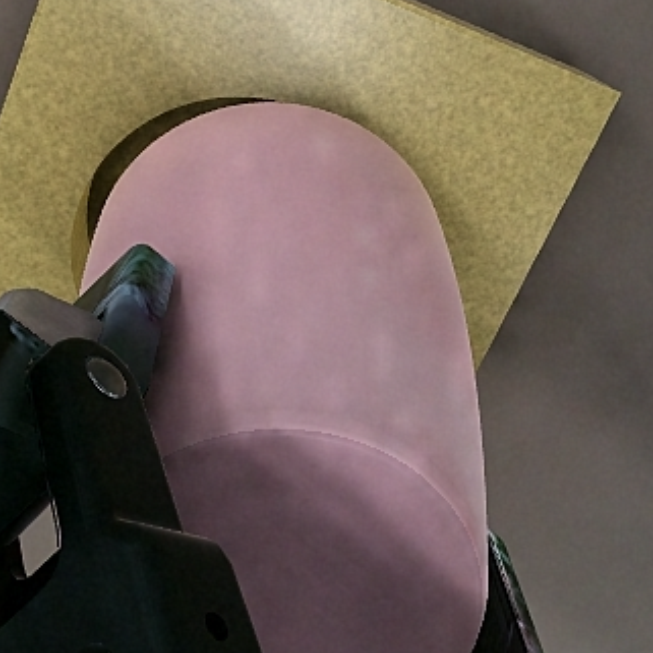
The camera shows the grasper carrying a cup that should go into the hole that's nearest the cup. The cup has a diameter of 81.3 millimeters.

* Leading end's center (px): (269, 272)
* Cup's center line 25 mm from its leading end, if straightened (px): (272, 321)
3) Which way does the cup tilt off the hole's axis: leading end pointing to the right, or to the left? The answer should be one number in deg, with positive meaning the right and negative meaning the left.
+1
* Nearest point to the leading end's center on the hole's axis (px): (238, 288)
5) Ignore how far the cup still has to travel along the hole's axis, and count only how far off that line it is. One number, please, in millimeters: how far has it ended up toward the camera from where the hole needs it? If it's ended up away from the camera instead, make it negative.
+4.0 mm
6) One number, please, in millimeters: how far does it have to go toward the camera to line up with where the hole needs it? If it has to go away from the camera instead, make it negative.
-4.0 mm
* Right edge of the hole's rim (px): (403, 254)
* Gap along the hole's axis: 17.7 mm
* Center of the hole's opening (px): (238, 258)
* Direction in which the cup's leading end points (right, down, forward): [-0.04, -0.28, 0.96]
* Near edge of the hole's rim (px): (234, 96)
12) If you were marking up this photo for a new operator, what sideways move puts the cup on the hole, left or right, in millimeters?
Left, 7.4 mm
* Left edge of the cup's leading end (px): (92, 275)
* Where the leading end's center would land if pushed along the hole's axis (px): (267, 243)
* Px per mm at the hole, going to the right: 4.0
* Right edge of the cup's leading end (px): (443, 268)
